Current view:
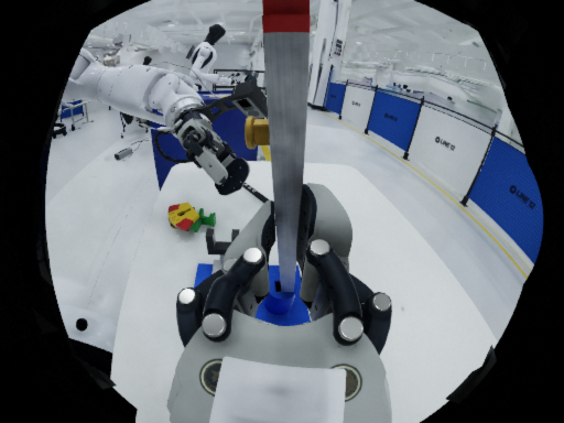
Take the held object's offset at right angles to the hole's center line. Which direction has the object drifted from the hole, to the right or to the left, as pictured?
It has drifted to the right.
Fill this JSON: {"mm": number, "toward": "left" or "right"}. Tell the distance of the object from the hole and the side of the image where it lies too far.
{"mm": 6.5, "toward": "right"}
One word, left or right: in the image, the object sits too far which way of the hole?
right
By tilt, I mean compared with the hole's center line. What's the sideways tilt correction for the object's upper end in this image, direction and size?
Right, 5°
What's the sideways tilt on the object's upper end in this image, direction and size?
Left, 5°
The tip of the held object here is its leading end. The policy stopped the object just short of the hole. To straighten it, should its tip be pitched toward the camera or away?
Its tip should be pitched toward the camera.
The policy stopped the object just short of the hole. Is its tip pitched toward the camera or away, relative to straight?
Its tip is pitched away from the camera.
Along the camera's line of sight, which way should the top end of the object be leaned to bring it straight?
Away from the camera
